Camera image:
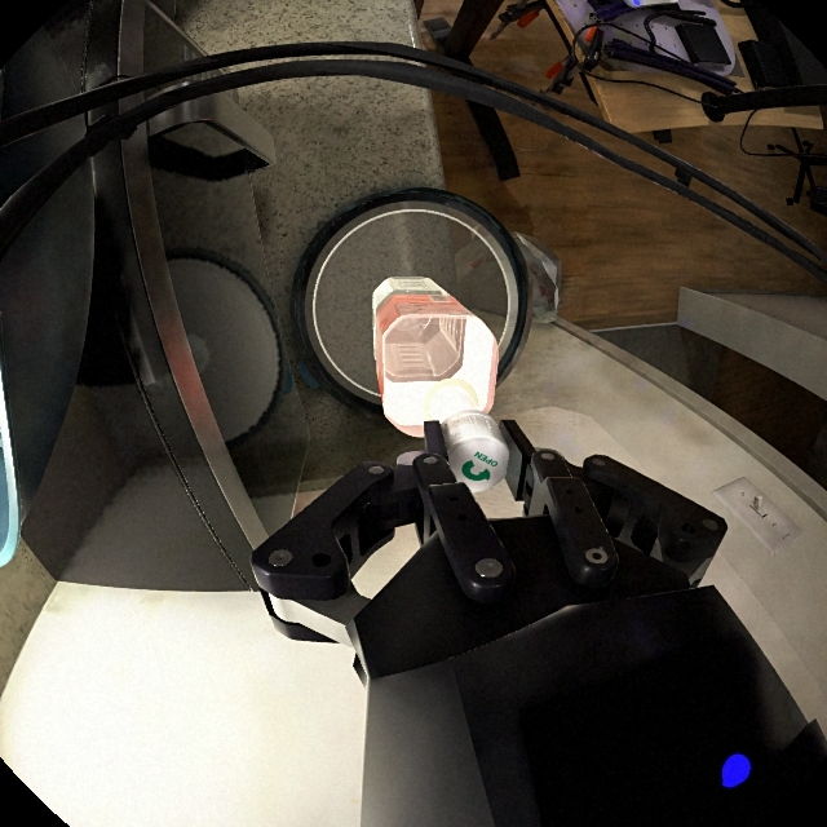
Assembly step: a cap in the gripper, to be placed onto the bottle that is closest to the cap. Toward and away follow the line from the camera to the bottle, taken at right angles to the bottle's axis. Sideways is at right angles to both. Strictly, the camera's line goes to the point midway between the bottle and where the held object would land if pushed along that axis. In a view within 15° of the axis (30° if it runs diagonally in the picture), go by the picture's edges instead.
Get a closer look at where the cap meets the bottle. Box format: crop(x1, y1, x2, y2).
crop(390, 370, 530, 510)
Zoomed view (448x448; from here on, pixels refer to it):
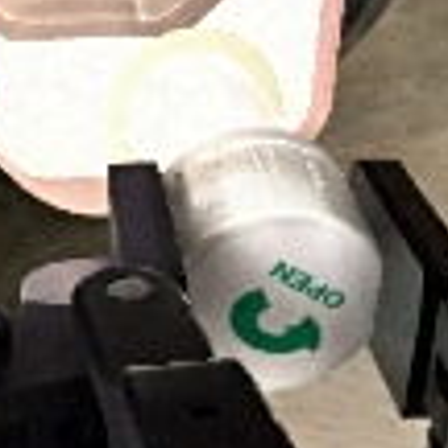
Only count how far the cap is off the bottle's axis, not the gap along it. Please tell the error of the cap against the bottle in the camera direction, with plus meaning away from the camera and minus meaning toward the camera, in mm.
-3 mm
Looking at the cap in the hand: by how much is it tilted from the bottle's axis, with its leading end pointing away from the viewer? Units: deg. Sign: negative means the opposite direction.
+2
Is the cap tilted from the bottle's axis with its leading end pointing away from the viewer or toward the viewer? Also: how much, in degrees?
2 degrees away
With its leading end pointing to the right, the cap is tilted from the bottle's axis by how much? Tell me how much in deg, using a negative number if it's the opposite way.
+4
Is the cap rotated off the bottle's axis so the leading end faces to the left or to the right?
right
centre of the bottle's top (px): x=223, y=170
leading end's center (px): x=246, y=218
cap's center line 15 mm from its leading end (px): x=262, y=274
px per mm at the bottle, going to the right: 6.1
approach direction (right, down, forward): [-0.11, -0.46, 0.88]
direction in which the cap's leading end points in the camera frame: [-0.03, -0.45, 0.89]
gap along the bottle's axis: 20 mm
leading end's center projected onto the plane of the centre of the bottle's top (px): x=216, y=155
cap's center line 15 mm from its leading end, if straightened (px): x=271, y=274
